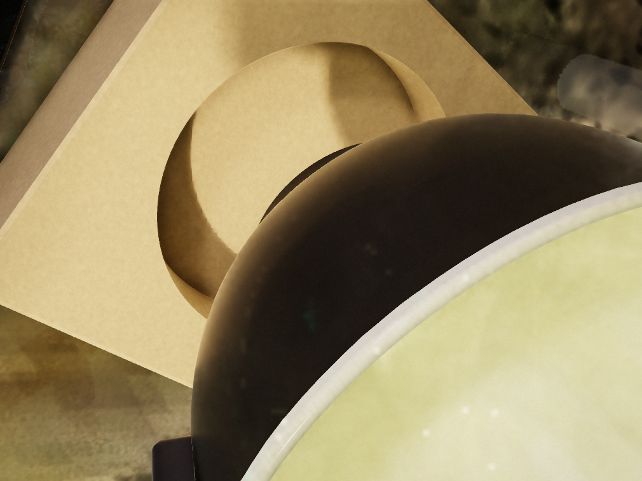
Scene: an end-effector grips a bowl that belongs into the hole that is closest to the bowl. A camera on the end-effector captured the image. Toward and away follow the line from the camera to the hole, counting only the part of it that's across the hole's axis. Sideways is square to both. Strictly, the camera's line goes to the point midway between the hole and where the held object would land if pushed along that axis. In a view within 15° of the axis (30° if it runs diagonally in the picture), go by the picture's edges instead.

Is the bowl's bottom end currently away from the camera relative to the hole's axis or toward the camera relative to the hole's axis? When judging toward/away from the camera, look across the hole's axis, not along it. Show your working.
Leading end at (353, 238), hole at (317, 204)
Gap along the axis ≈ 38.8 mm
Pushed straight in, it lands at (291, 179)
Its miss has a component of 35.6 px toward the camera
Scale that way ≈ 3.09 px/mm
Offset = 35.6 / 3.09 = 11.5 mm
=> Toward
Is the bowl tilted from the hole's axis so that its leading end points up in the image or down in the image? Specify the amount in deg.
Up, 6°
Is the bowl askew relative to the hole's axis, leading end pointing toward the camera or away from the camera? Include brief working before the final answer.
Leading end at (353, 238)
50 mm back along its center line: (476, 395)
If it were straight, that would be at (475, 355)
The difference has a component of 33.2 px away from the camera
At about 3.69 px/mm, that's 33.2 / 3.69 = 9.0 mm
Its rear end leans asin(9.0 / 50) = 10° that way, so its leading end points toward the camera
=> Toward
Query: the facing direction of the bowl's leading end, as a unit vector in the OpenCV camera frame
[-0.42, -0.58, 0.69]
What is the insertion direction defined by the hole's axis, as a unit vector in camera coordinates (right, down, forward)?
[-0.40, -0.42, 0.82]
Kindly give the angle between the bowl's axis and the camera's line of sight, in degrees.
47°
